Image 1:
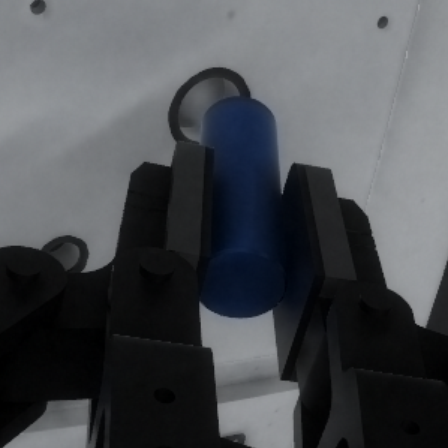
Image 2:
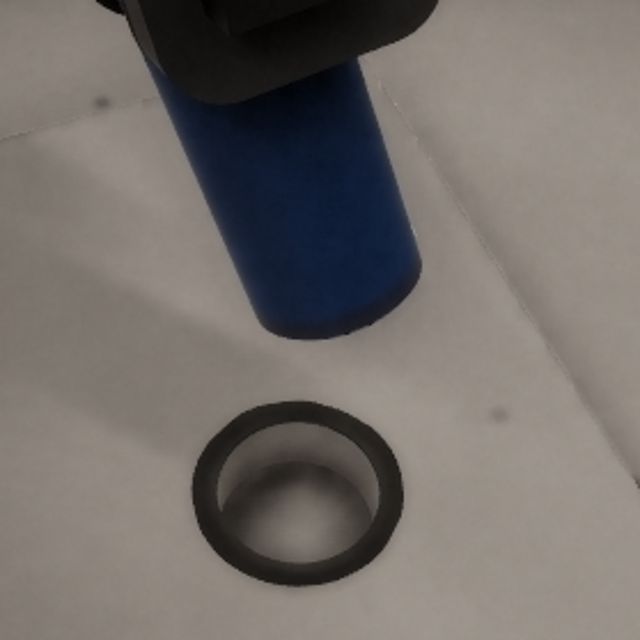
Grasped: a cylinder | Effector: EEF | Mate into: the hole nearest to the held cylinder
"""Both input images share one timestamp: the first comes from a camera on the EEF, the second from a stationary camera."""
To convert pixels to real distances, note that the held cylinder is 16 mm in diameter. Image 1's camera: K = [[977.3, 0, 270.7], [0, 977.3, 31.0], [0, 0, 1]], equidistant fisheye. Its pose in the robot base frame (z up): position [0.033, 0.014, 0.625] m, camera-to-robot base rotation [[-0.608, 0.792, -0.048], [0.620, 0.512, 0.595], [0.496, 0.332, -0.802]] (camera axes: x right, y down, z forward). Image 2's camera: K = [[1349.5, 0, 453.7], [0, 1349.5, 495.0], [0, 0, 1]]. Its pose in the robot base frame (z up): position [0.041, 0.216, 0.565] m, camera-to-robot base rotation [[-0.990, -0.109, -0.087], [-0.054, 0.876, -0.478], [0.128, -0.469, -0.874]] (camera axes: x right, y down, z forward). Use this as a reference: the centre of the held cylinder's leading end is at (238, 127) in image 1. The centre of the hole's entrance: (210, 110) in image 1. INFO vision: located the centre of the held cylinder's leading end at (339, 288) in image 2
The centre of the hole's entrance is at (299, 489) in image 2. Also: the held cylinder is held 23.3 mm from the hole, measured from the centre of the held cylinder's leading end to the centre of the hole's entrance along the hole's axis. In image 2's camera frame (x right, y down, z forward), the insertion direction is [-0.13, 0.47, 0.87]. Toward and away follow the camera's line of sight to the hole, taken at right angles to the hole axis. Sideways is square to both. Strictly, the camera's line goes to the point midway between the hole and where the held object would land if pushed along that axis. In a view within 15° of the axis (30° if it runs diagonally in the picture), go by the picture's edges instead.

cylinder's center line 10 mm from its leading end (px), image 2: (304, 195)
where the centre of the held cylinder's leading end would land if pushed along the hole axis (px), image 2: (327, 420)
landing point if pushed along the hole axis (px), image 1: (191, 85)
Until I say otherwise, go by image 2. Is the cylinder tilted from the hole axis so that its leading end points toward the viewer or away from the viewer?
toward
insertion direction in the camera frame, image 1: [-0.50, -0.33, 0.80]
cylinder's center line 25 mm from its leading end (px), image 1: (239, 197)
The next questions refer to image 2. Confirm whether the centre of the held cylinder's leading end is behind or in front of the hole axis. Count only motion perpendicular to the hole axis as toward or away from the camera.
behind
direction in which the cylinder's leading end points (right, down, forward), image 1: [-0.03, -0.45, 0.89]
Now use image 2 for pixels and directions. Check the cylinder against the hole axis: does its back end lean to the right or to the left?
left
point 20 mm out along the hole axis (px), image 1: (251, 146)
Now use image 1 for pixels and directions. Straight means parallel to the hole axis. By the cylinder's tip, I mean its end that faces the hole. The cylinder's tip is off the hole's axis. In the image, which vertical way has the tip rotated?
Up
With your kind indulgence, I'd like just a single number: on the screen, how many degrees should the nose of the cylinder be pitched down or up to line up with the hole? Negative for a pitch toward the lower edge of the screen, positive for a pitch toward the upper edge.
-24°
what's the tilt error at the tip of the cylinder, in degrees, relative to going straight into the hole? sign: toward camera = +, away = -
-16°
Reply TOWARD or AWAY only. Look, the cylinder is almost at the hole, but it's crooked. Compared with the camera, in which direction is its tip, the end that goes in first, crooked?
AWAY
